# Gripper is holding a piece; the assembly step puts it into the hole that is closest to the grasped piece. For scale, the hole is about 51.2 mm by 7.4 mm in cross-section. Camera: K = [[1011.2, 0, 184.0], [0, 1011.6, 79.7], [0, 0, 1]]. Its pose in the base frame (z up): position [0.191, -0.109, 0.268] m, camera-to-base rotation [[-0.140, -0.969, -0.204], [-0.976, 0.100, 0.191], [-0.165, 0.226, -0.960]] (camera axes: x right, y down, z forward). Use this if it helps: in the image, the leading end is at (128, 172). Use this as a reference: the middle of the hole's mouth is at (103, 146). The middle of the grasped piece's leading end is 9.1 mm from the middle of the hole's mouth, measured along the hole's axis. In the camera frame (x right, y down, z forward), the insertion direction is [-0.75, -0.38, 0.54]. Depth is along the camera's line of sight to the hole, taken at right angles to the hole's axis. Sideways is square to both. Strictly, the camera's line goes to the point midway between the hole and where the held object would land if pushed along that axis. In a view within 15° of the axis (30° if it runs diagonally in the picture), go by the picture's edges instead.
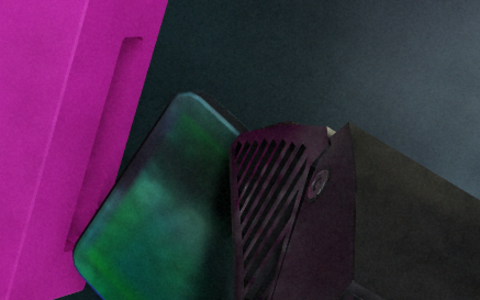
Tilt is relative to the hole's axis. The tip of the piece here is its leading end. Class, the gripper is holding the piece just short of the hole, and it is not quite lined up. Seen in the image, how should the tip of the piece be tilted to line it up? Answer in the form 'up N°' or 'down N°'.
down 12.9°

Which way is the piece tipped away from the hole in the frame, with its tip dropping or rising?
rising

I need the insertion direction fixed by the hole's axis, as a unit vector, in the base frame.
[0.37, 0.80, -0.48]

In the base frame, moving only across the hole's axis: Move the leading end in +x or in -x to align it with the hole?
+x

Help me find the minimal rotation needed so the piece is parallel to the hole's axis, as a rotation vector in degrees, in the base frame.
[-1, 9, 15]

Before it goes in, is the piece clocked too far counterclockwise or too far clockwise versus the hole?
clockwise

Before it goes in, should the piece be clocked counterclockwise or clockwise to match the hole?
counterclockwise

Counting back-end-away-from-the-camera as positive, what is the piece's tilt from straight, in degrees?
11.7 degrees

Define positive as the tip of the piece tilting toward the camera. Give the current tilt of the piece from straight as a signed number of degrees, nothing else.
11.7

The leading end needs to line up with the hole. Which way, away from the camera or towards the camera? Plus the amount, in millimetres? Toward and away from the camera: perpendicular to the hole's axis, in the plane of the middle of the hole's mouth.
0.4 mm away

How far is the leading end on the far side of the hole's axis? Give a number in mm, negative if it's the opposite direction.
-0.4
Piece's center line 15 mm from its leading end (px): (176, 219)
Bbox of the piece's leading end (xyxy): [66, 86, 192, 253]
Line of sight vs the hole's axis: 55.4°
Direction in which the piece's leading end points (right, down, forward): [-0.69, -0.62, 0.37]
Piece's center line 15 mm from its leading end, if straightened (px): (181, 203)
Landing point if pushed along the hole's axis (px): (97, 154)
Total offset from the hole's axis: 2.0 mm
